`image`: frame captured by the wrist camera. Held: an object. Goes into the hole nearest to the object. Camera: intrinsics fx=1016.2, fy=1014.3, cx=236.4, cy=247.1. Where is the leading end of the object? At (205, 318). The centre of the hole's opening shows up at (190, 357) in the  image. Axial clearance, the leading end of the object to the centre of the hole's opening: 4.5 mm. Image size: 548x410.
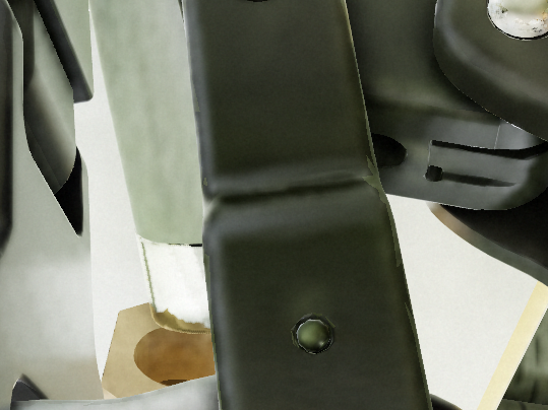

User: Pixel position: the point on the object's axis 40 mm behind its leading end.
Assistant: (162, 73)

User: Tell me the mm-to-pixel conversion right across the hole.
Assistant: 6.7

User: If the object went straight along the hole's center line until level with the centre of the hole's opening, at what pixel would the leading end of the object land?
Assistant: (205, 335)

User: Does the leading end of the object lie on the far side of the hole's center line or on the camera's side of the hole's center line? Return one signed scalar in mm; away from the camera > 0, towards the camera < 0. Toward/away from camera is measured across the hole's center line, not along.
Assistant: 4

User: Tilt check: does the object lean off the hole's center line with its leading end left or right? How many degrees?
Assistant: Right, 9.9°

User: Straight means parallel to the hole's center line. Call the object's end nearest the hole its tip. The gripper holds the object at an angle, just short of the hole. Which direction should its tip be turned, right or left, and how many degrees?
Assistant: Left, 9.9 degrees

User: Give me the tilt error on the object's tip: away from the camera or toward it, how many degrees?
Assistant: Toward the camera, 14.0°

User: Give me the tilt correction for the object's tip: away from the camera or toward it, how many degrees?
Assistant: Away from the camera, 14.0°

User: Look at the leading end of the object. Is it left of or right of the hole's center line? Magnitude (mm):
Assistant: Right, 2 mm

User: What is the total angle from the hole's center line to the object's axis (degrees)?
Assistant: 17.1°
